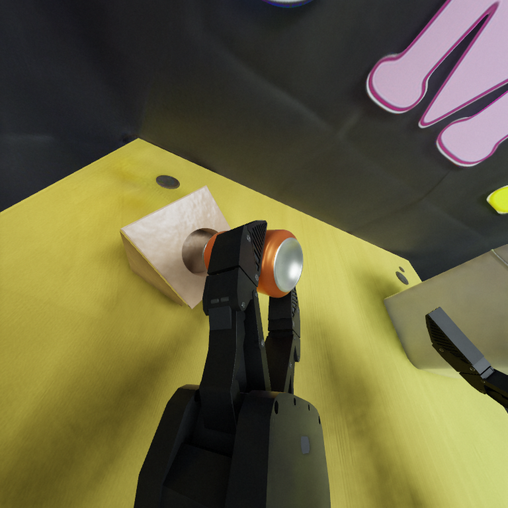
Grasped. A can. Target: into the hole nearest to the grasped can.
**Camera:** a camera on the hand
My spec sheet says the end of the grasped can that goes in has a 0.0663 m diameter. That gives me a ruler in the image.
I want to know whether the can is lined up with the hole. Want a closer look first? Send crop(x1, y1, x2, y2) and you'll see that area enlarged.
crop(140, 150, 340, 350)
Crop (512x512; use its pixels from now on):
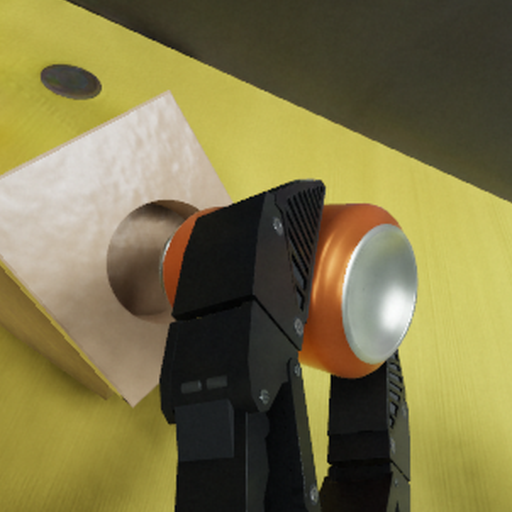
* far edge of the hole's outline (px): [224, 269]
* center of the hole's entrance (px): [171, 262]
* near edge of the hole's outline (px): [106, 254]
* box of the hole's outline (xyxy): [106, 199, 225, 324]
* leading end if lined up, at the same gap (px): [184, 264]
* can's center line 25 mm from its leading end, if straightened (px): [227, 270]
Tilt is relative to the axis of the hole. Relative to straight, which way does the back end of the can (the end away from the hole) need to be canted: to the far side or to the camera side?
Camera side
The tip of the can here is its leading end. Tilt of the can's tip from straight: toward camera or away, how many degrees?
Toward, 7°
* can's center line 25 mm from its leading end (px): [231, 271]
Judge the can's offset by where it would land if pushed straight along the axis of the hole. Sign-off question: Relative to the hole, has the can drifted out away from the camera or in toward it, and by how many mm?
Out away from the camera, 11 mm
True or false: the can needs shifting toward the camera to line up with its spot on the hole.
True
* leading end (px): [203, 267]
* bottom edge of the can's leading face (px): [196, 316]
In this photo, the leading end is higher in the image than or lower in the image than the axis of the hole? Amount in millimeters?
1 mm lower
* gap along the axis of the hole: 16 mm
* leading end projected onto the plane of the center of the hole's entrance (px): [189, 266]
